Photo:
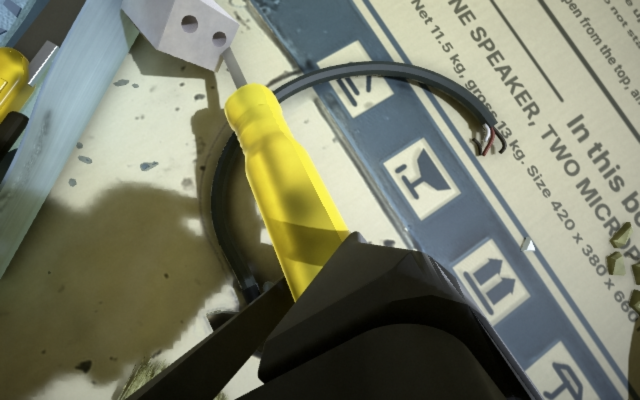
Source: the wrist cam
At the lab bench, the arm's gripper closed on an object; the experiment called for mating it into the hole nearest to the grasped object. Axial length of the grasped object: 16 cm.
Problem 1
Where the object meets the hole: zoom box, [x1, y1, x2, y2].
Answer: [190, 0, 290, 100]
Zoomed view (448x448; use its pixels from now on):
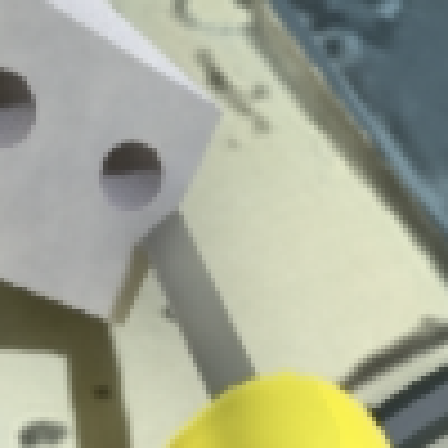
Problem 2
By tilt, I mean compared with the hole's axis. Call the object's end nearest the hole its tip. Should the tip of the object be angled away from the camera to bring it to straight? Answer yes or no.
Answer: no
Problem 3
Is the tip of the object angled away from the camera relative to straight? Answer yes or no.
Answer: yes
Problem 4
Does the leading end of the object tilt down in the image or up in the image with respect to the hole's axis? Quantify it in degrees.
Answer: 12.6 degrees up
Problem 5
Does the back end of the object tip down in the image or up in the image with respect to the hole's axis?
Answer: down
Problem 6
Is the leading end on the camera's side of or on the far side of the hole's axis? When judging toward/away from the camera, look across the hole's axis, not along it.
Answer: far side
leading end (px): [159, 225]
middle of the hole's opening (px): [131, 176]
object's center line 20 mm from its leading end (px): [204, 322]
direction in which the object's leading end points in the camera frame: [-0.41, -0.81, 0.42]
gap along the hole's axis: 0.31 cm
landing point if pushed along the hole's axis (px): [147, 212]
